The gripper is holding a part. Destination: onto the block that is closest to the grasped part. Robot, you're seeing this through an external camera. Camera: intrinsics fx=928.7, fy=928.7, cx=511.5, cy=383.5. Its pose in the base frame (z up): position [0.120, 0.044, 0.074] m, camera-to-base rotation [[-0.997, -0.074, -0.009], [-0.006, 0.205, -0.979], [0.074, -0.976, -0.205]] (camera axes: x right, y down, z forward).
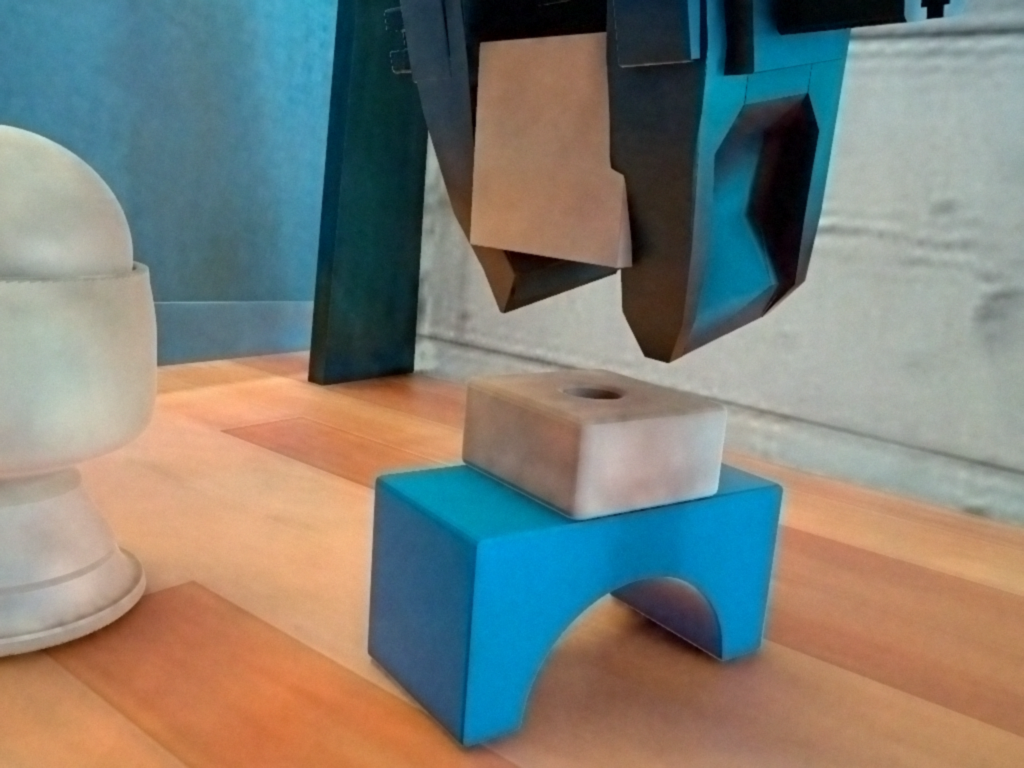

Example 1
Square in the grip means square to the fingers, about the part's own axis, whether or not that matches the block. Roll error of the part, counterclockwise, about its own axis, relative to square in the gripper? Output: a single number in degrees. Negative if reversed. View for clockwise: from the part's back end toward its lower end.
6

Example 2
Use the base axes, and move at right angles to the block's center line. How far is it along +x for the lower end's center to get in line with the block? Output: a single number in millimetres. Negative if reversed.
-0.2

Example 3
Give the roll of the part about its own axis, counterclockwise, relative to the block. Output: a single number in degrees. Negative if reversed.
7

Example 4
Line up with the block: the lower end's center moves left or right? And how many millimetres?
right, 0.1 mm

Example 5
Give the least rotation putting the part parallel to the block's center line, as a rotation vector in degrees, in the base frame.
[1, -1, 0]

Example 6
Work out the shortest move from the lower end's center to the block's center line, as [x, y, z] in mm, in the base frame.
[-0.2, -0.2, 0.0]

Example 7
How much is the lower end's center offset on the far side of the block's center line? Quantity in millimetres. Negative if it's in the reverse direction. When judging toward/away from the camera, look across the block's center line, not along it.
-0.2

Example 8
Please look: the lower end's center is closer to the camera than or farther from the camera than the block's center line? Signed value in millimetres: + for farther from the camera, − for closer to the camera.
-0.2

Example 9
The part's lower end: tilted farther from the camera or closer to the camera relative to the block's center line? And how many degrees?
farther, 1 degree

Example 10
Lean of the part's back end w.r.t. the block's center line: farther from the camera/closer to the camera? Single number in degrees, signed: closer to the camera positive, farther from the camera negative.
1

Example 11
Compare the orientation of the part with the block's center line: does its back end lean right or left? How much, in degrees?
left, 1 degree
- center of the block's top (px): (594, 390)
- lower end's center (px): (606, 253)
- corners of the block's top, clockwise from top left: (460, 375), (602, 366), (735, 405), (584, 422)
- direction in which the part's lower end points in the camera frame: [-0.06, 0.97, 0.23]
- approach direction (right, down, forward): [-0.07, 0.98, 0.20]
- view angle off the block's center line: 78 degrees
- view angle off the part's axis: 85 degrees
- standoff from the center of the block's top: 20.9 mm
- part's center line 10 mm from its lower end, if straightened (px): (613, 184)
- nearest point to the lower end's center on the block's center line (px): (607, 253)
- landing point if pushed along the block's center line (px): (593, 390)
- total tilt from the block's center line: 2 degrees
